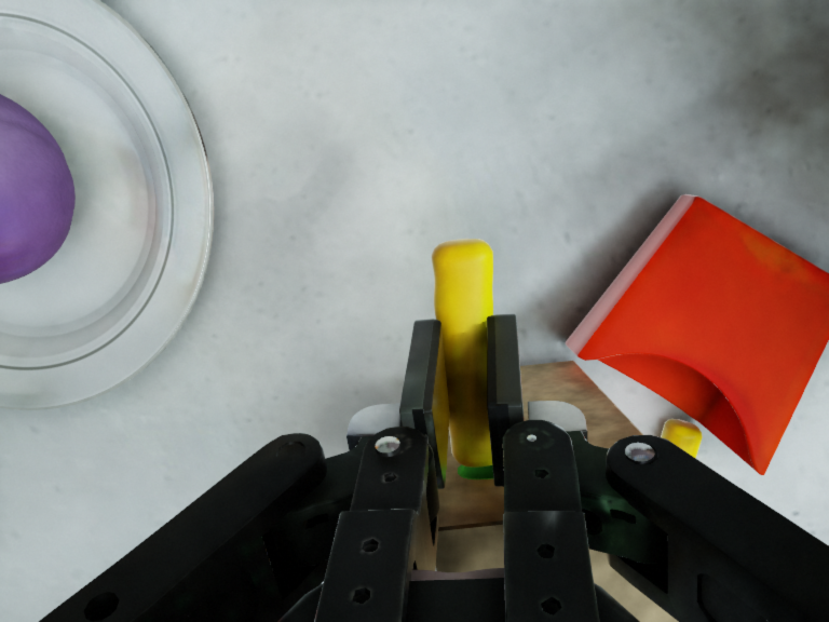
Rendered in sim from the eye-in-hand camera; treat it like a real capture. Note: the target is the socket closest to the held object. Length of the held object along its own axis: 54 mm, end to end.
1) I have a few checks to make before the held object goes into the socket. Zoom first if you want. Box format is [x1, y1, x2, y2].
[350, 250, 630, 530]
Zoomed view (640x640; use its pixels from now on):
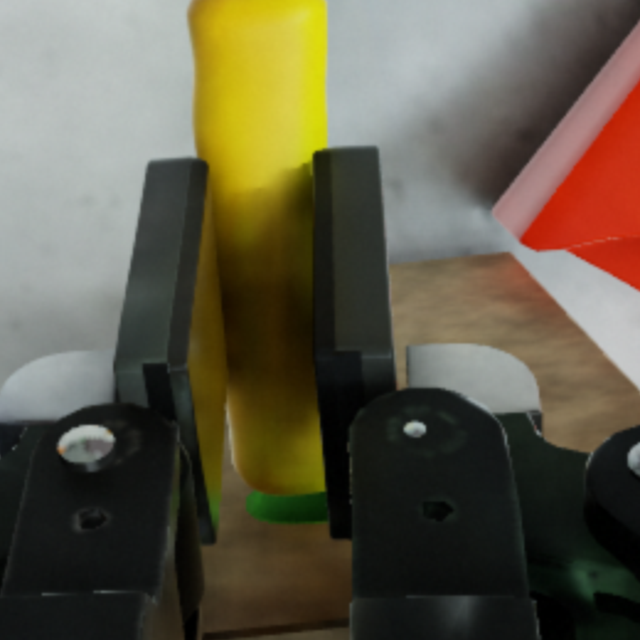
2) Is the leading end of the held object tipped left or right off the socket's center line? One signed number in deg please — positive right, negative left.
0
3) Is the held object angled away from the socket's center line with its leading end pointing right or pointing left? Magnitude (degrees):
0 degrees
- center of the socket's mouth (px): (321, 498)
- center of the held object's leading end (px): (298, 481)
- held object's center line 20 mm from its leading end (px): (282, 303)
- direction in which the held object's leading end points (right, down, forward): [0.10, 0.97, 0.22]
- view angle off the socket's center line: 68 degrees
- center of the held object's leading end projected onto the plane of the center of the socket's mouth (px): (300, 501)
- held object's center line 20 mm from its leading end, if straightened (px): (281, 300)
